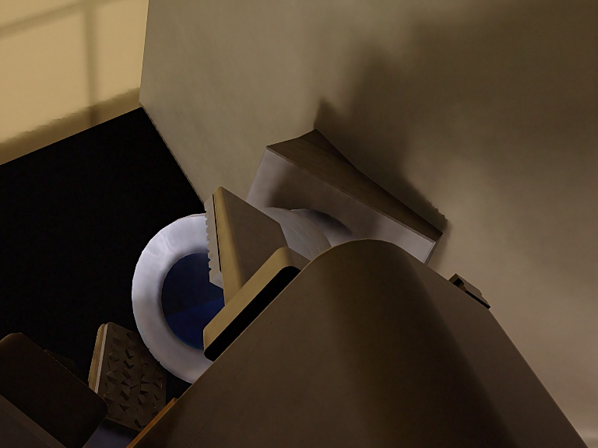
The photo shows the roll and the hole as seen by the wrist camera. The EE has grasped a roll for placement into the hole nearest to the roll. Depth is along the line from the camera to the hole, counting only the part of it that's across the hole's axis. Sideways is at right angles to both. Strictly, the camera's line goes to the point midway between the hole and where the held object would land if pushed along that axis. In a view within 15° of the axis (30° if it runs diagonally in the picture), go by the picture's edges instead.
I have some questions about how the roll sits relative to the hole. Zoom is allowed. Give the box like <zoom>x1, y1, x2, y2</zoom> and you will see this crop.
<zoom>140, 90, 430, 380</zoom>
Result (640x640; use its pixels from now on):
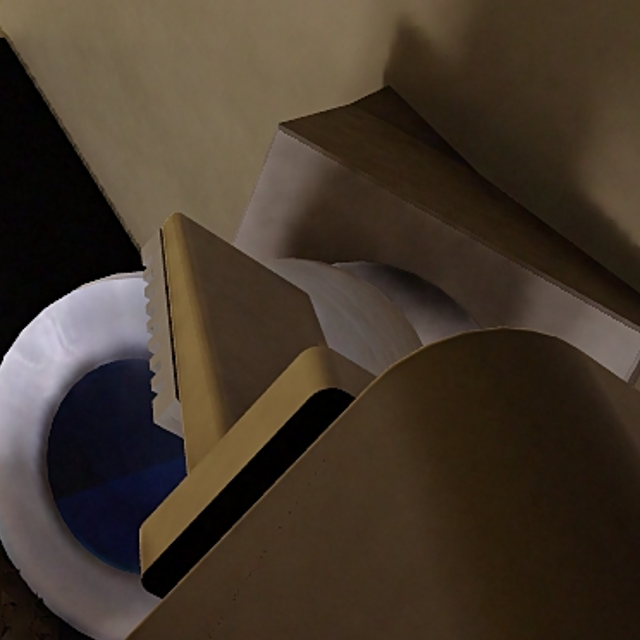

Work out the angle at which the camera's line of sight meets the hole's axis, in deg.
31°

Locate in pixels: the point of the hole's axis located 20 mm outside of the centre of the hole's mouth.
[327, 436]

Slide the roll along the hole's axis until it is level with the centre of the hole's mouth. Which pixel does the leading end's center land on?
[353, 371]

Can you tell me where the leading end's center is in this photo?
[292, 413]

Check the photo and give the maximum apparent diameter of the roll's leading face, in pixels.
312 px

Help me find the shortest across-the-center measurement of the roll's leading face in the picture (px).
281 px

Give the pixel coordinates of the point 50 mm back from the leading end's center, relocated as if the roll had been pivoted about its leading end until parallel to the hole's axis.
[134, 524]

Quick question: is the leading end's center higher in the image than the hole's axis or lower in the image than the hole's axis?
Higher

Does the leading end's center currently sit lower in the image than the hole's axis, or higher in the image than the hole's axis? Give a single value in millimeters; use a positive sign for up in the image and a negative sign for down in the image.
+7

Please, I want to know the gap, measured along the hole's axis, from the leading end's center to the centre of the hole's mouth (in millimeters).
26 mm

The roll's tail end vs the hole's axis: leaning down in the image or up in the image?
Up

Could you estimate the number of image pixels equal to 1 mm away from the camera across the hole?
4.4

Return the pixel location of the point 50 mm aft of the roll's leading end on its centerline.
[151, 463]

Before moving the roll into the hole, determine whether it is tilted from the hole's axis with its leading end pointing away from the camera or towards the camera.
Away

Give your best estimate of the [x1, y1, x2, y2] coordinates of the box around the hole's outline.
[246, 262, 509, 535]

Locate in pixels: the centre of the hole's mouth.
[372, 401]
